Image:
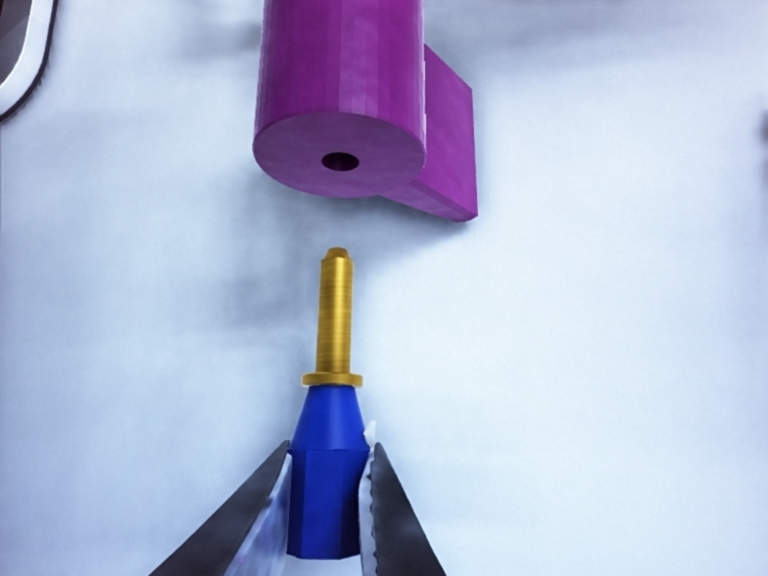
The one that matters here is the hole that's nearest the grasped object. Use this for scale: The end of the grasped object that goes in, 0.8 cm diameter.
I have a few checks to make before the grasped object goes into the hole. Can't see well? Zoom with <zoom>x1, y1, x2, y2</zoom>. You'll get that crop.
<zoom>200, 90, 520, 410</zoom>
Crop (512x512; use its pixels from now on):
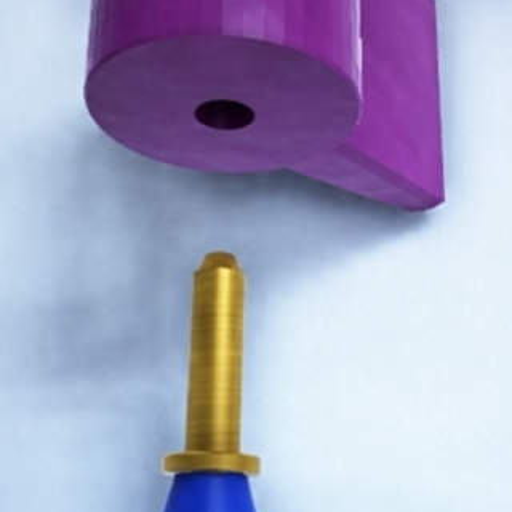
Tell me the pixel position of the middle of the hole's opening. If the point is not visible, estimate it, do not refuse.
(224, 115)
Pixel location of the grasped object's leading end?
(220, 255)
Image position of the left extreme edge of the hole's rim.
(194, 113)
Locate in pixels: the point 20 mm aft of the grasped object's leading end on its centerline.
(215, 384)
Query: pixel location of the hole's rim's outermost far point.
(224, 129)
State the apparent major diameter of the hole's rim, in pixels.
61
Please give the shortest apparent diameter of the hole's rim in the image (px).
30
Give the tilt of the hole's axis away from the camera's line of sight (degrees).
61
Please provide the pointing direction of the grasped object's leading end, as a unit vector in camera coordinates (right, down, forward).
[0.01, -0.96, 0.27]
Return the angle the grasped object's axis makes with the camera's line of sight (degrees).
70
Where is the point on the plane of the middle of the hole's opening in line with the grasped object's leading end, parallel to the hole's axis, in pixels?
(223, 152)
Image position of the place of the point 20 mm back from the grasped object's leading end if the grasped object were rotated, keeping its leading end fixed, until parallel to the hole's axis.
(216, 385)
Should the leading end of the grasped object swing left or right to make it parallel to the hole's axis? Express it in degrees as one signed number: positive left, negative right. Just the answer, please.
1
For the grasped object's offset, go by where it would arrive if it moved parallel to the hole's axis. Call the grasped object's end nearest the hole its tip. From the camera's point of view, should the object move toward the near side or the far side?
Toward the near side.
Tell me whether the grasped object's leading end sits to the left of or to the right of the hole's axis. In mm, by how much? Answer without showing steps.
0.0 mm
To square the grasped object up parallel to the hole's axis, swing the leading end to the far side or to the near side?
near side
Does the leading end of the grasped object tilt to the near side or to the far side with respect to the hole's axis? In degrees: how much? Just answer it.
2 degrees to the far side
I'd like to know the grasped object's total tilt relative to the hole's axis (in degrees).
2
